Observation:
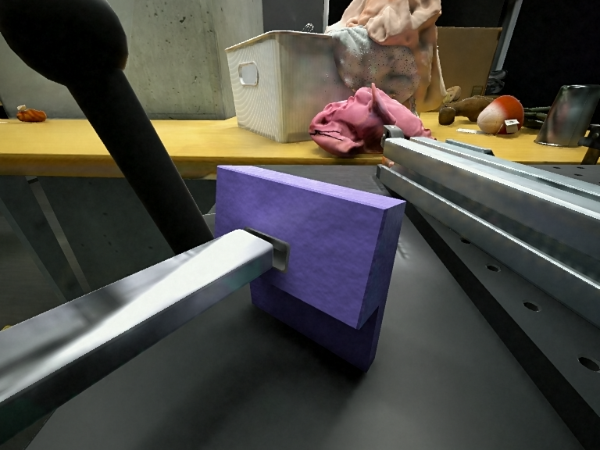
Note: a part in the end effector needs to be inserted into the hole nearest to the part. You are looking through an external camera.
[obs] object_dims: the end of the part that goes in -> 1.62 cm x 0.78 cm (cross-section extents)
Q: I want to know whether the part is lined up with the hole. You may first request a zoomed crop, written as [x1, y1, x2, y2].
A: [0, 90, 360, 450]
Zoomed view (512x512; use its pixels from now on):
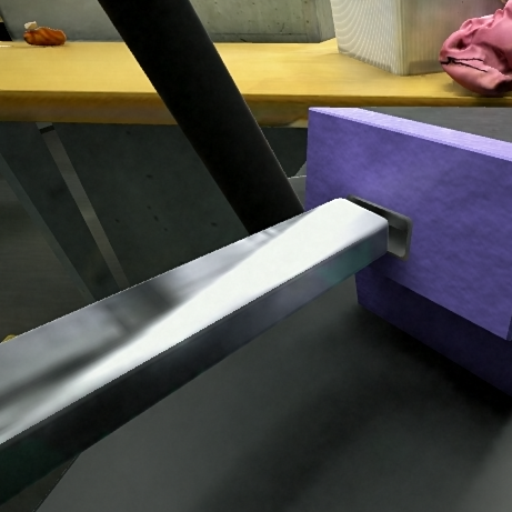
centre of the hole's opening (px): (376, 226)
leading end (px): (365, 221)
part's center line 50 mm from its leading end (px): (74, 374)
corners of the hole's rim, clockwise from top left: (350, 196), (409, 220), (404, 258), (347, 231)
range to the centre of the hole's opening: 8.3 cm
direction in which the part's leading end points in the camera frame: [0.58, -0.31, 0.76]
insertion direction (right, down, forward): [0.58, -0.17, 0.80]

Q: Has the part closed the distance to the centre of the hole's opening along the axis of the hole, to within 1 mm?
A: yes
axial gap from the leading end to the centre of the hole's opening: 1 mm
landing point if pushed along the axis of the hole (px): (368, 220)

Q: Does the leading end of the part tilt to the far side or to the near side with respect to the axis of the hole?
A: near side

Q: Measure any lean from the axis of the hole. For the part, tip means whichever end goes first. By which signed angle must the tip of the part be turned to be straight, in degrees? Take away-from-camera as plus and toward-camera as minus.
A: +4°

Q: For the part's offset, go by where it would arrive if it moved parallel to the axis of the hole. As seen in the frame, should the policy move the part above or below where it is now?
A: Below

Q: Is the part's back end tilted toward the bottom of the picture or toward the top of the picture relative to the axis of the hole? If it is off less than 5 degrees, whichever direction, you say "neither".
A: down

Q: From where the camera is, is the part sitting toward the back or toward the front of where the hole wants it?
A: back
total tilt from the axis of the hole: 8 degrees
